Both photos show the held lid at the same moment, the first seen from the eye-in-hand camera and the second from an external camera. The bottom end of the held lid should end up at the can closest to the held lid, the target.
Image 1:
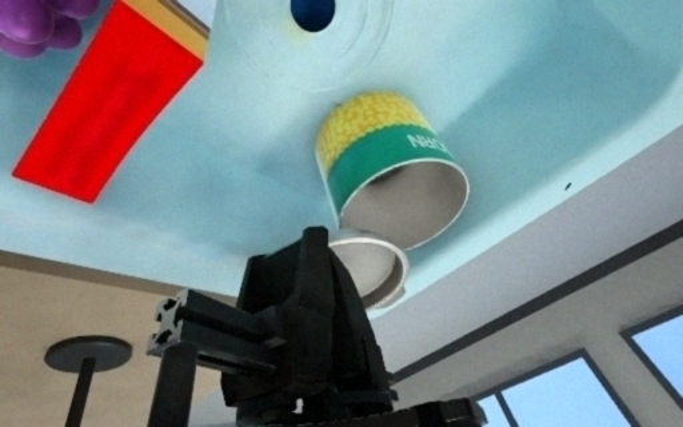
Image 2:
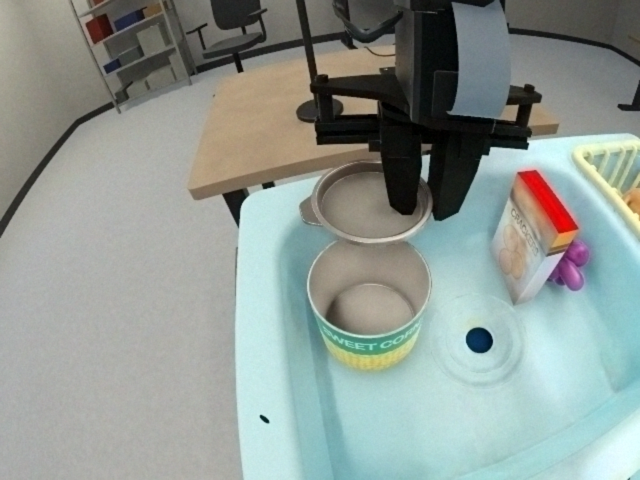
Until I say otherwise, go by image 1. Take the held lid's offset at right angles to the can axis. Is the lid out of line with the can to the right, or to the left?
left
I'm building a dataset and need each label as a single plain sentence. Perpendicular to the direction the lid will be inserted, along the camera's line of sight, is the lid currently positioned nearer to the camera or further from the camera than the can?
It is positioned further from the camera.
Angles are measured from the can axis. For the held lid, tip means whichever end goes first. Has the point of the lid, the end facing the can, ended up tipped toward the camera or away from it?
Away from it
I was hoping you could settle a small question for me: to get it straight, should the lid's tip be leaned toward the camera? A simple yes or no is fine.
Yes
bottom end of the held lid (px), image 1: (336, 270)
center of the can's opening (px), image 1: (404, 213)
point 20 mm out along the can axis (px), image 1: (422, 249)
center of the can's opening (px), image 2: (369, 278)
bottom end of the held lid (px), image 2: (372, 206)
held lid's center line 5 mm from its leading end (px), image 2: (372, 200)
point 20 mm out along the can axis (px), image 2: (368, 253)
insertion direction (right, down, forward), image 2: [0.15, 0.64, 0.76]
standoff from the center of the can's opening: 10 mm
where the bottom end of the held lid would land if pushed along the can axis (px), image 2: (372, 220)
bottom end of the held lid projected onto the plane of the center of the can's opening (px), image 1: (331, 252)
